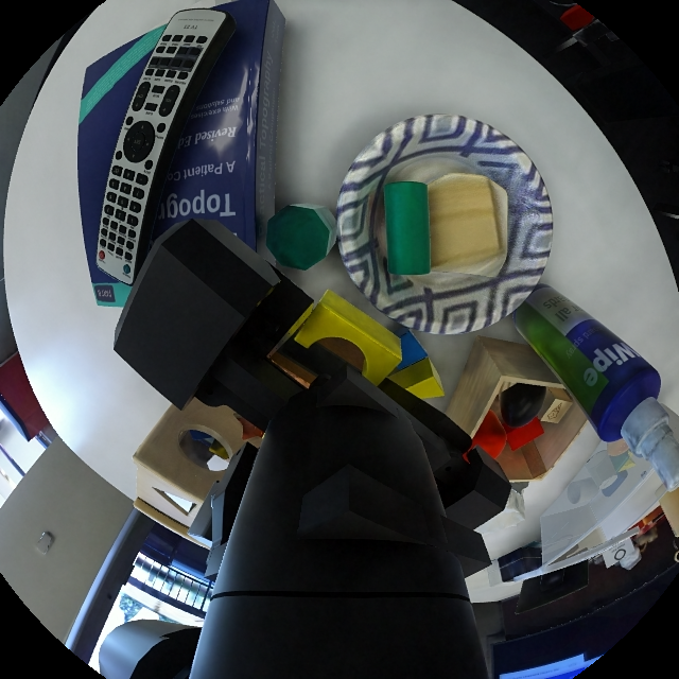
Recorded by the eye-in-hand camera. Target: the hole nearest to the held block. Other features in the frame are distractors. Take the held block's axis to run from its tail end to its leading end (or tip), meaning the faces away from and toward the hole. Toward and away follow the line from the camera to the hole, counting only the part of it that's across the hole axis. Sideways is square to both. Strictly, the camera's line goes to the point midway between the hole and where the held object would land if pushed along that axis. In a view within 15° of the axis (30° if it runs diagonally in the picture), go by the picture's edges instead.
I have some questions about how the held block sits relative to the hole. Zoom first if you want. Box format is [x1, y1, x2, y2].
[260, 300, 400, 440]
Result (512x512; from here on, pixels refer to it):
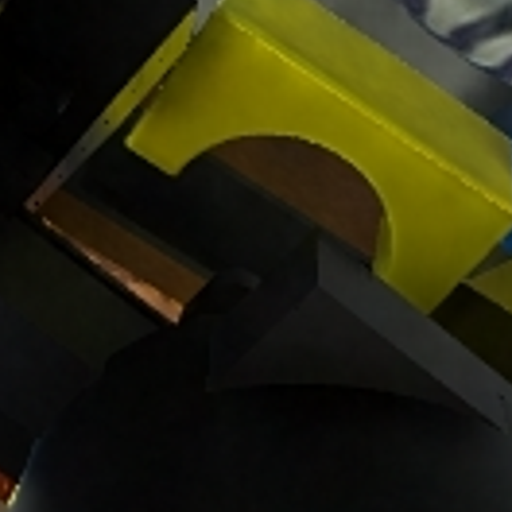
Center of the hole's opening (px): (242, 233)
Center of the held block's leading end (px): (284, 201)
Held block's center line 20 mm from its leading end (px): (347, 123)
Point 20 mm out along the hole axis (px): (304, 159)
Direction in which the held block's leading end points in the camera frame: [-0.55, 0.70, 0.45]
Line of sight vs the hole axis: 58°
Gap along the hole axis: 10.0 mm
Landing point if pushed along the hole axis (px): (253, 236)
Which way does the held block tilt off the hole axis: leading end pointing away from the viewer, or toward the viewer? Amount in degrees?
1° away
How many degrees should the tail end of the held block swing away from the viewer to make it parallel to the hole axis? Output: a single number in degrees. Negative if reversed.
1
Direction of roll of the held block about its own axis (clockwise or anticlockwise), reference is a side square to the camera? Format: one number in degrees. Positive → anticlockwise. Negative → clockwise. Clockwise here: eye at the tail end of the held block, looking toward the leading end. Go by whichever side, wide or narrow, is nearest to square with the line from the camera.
12
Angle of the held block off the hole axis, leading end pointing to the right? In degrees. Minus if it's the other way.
1
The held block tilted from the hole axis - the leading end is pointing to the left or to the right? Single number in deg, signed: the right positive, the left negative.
1
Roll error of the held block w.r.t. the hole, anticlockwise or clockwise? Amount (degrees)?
3° clockwise
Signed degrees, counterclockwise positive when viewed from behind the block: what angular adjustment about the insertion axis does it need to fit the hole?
+3
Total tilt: 1°
